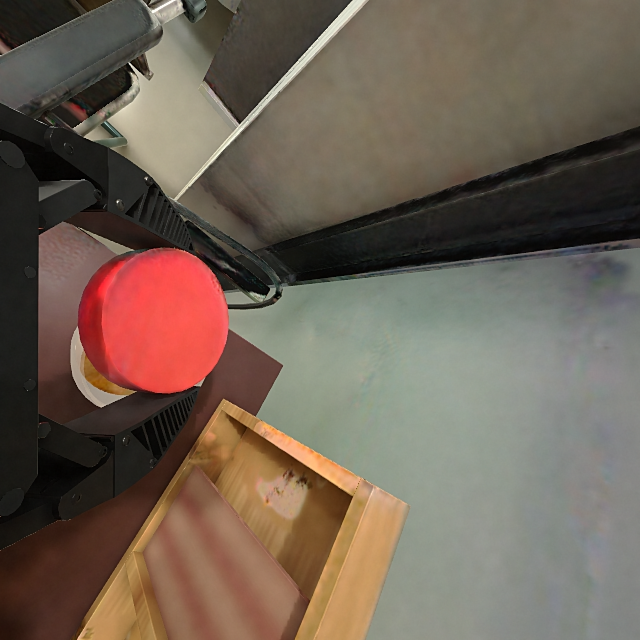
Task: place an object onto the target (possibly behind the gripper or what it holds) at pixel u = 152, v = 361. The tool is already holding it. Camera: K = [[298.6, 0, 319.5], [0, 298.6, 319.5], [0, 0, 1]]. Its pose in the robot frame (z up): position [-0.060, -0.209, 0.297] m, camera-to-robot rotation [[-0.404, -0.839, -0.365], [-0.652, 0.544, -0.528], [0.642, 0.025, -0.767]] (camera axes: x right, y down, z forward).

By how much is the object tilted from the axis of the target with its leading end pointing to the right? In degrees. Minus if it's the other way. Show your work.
Leading end at x=158, y=320
10 mm back along its center line: x=171, y=320
If it were straight, that would be at x=162, y=321
The difference has a component of 9.3 px to the right
At about 2.19 px/mm, that's 9.3 / 2.19 = 4.2 mm
Its rear end leans asin(4.2 / 10) = 25° that way, so its leading end points to the left
Answer: -25

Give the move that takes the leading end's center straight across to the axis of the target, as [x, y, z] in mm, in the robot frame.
[-20.4, 12.3, 0.0]

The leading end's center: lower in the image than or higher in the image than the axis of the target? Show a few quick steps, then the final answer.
Leading end at x=158, y=320, target at x=152, y=361
Gap along the axis ≈ 16.9 mm
Pushed straight on, it lands at x=151, y=319
Its miss has a component of 42.0 px toward the top of the picture
Scale that way ≈ 1.77 px/mm
Offset = 42.0 / 1.77 = 23.7 mm
Answer: Higher

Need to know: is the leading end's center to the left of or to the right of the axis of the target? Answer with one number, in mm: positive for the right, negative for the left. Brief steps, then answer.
Leading end at x=158, y=320, target at x=152, y=361
Gap along the axis ≈ 16.9 mm
Pushed straight on, it lands at x=151, y=319
Its miss has a component of 0.6 px to the left
Scale that way ≈ 2.0 px/mm
Offset = 0.6 / 2.0 = 0.3 mm
Answer: -0.3

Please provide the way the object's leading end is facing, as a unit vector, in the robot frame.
[0.21, 0.37, -0.91]

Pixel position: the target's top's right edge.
x=210, y=356

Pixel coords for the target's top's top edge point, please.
x=151, y=304

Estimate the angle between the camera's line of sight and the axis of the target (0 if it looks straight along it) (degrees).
14

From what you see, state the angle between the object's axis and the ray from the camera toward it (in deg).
37

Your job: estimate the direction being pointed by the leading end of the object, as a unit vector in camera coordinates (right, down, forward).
[-0.91, 0.01, 0.42]

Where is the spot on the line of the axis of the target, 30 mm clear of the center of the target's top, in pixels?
x=165, y=369
